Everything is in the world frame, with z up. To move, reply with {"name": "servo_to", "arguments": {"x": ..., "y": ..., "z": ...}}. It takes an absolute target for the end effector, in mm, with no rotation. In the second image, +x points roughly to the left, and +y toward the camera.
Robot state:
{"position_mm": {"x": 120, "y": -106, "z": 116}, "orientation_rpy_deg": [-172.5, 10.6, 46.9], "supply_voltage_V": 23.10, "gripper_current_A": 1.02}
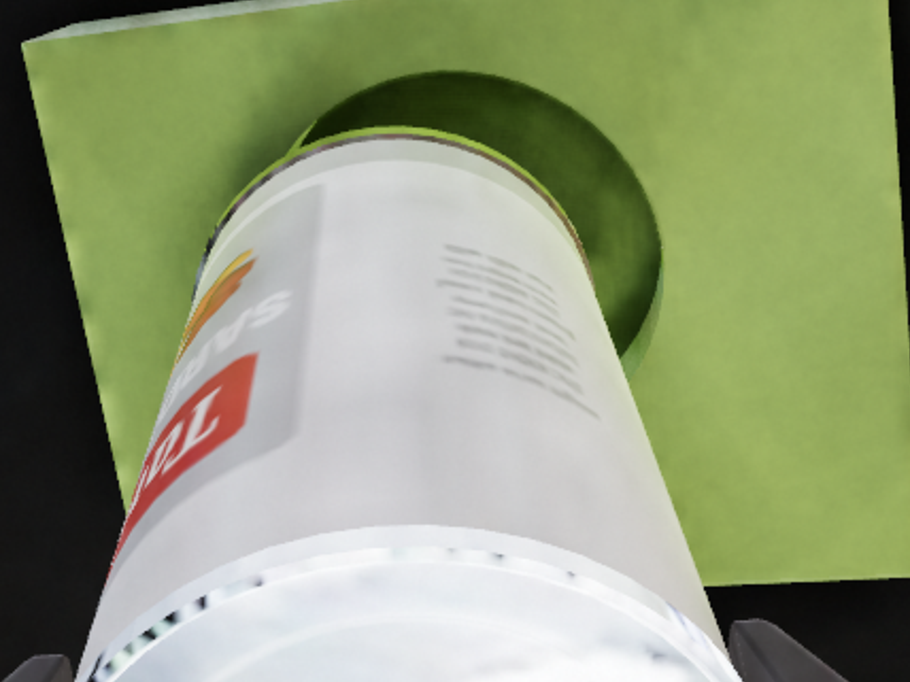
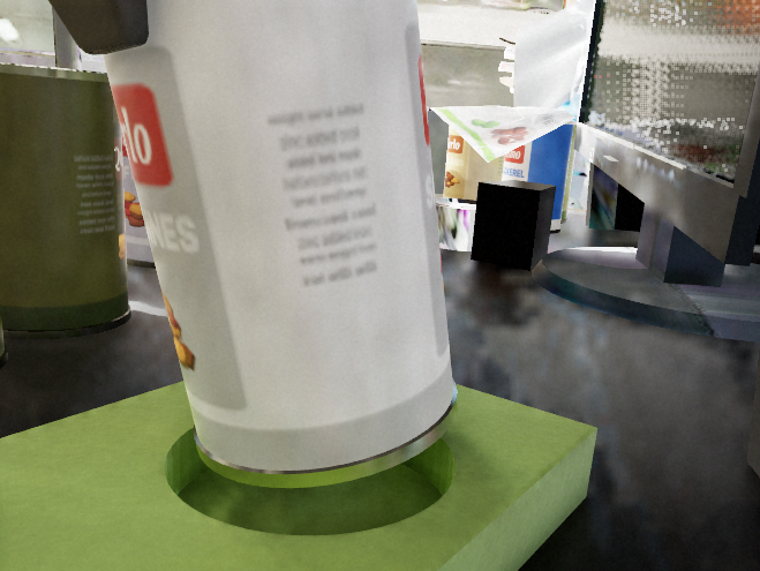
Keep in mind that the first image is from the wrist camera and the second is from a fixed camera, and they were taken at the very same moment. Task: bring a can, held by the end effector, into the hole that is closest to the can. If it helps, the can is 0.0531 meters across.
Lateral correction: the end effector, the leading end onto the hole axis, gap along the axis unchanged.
{"name": "servo_to", "arguments": {"x": 122, "y": -98, "z": 116}}
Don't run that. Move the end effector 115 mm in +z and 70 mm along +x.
{"name": "servo_to", "arguments": {"x": 190, "y": -106, "z": 231}}
